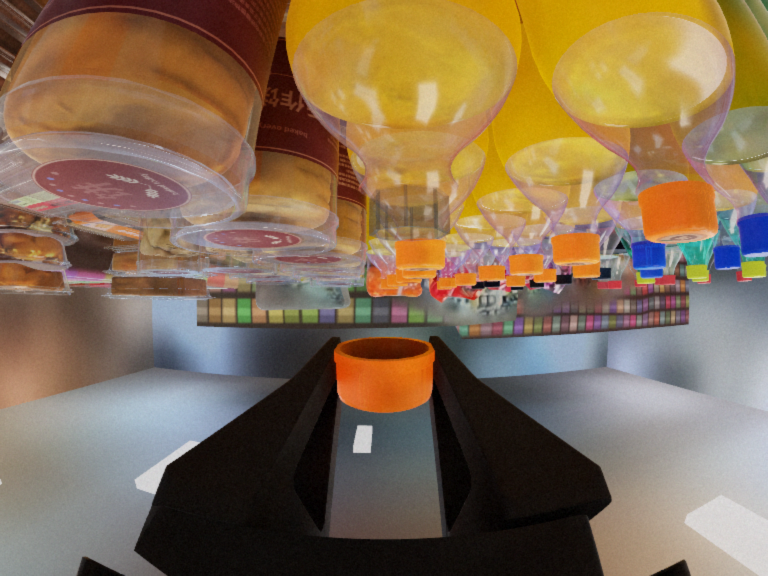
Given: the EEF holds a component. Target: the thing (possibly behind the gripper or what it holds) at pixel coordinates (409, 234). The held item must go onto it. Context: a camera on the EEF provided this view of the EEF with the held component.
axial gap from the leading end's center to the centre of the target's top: 35.8 mm
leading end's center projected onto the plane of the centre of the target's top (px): [384, 233]
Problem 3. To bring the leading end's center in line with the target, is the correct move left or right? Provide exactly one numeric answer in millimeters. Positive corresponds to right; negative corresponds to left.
8.0
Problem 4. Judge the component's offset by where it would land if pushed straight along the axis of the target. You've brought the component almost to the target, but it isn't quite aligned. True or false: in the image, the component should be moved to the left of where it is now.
False
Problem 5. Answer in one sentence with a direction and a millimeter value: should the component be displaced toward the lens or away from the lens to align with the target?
It should be displaced 2.7 mm away from the lens.
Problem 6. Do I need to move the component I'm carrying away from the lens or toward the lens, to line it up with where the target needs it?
I need to move it away from the lens.
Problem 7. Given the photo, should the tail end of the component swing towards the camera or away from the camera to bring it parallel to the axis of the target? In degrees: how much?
towards, 6.0 degrees
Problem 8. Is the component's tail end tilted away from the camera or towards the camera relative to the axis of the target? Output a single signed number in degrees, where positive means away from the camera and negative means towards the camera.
6.0
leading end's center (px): [384, 347]
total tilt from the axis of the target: 6.0 degrees
